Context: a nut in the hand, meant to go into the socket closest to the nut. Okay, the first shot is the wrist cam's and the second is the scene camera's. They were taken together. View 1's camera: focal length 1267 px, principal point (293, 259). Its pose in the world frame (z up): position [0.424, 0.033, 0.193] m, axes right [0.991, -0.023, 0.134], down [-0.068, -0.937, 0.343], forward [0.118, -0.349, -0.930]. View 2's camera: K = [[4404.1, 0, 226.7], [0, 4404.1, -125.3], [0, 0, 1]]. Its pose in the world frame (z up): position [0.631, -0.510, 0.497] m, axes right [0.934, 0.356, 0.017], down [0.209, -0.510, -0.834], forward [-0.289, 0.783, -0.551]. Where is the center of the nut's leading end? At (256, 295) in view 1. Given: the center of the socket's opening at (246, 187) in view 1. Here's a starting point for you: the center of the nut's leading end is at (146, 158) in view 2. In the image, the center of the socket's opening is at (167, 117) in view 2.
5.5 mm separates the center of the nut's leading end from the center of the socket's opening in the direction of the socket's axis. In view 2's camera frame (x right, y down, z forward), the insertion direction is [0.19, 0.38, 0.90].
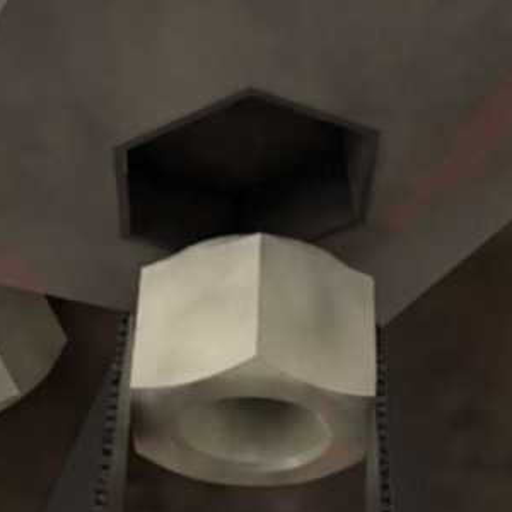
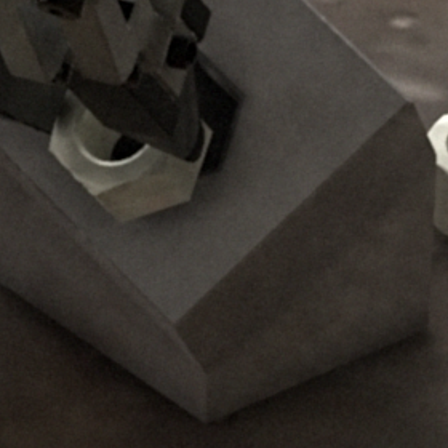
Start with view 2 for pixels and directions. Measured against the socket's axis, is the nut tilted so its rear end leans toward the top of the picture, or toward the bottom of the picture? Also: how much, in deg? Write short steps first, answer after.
Leading end at (146, 158)
10 mm back along its center line: (124, 133)
If it were straight, that would be at (132, 136)
The difference has a component of 3.5 px toward the top of the picture
At about 6.25 px/mm, that's 3.5 / 6.25 = 0.6 mm
Its rear end leans asin(0.6 / 10) = 3° that way, so its leading end points toward the bottom of the picture
=> 3 degrees up

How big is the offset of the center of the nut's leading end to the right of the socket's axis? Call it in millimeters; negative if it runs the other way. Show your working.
Leading end at (146, 158), socket at (167, 117)
Gap along the axis ≈ 5.5 mm
Pushed straight in, it lands at (154, 169)
Its miss has a component of 13.3 px to the left
Scale that way ≈ 6.35 px/mm
Offset = 13.3 / 6.35 = 2.1 mm
=> -2.1

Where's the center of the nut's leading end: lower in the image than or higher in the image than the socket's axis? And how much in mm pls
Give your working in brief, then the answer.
Leading end at (146, 158), socket at (167, 117)
Gap along the axis ≈ 5.5 mm
Pushed straight in, it lands at (154, 169)
Its miss has a component of 51.5 px toward the bottom of the picture
Scale that way ≈ 6.12 px/mm
Offset = 51.5 / 6.12 = 8.4 mm
=> 8.4 mm lower

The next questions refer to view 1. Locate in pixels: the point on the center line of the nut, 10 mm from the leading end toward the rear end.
(252, 393)

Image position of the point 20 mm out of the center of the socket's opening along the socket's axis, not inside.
(272, 392)

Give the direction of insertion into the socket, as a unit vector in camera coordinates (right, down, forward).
[-0.12, -0.82, 0.55]

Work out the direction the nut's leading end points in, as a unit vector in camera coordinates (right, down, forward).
[0.01, -0.82, 0.58]

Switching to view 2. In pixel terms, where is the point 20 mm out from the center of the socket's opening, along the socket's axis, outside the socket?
(140, 73)

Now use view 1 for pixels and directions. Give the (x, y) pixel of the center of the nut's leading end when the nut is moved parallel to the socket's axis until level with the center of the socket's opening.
(249, 244)

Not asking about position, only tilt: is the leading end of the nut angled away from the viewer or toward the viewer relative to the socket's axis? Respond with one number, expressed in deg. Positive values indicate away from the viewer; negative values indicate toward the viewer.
2

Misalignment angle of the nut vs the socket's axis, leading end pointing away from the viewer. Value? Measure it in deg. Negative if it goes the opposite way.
2

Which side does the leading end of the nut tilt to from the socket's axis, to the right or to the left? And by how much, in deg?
8 degrees right

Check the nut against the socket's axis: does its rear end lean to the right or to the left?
left
